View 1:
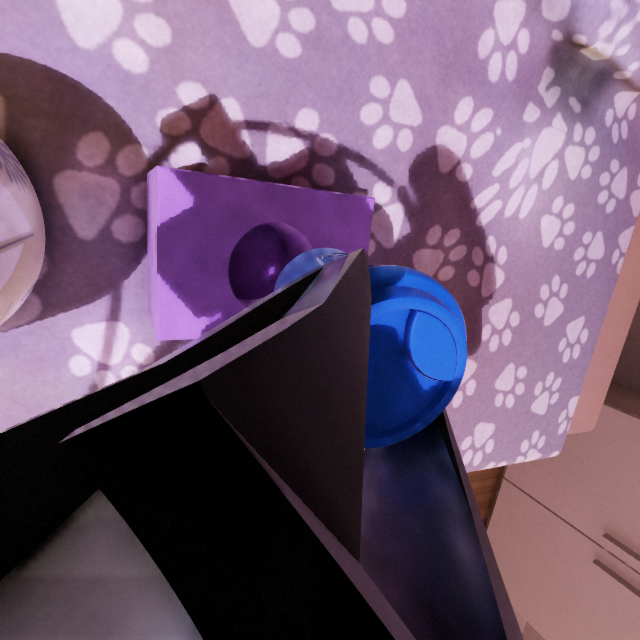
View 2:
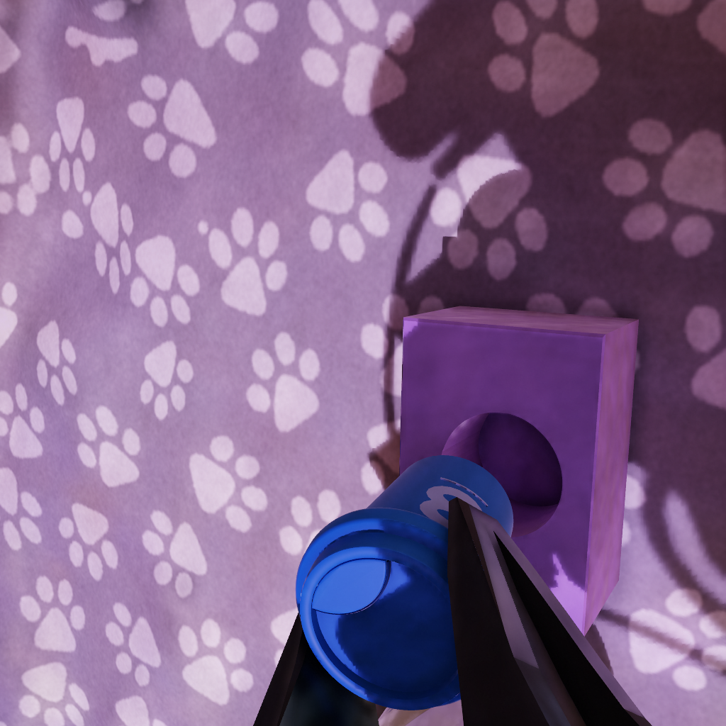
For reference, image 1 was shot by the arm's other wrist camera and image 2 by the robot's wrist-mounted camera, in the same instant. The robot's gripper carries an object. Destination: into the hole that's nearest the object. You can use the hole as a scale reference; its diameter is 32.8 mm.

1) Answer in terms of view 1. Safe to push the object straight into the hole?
Not yet. Tilt the object's rear end 11° up in the image and 5° away from the camera, pivoting on its leading end. Move the object 1.1 mm up in the image and 1.7 mm towards the camera. Then push it straight in.
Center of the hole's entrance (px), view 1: (274, 270)
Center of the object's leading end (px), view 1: (319, 293)
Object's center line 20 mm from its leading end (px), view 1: (344, 323)
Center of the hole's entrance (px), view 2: (498, 474)
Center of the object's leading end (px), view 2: (453, 509)
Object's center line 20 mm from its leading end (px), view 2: (426, 556)
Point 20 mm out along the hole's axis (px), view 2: (468, 497)
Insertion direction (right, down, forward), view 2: [0.50, -0.14, 0.85]
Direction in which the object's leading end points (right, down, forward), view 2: [0.36, -0.30, 0.88]
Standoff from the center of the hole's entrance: 32.5 mm
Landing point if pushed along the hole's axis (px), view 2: (505, 471)
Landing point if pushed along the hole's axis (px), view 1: (277, 275)

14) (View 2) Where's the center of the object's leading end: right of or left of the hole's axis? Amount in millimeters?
1.6 mm right

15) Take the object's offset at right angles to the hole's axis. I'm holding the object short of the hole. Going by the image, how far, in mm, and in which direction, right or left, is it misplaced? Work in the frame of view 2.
1.6 mm, right

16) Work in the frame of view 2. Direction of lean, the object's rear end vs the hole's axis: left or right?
Right

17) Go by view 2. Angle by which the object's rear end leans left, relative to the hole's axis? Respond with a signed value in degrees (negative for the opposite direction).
-9
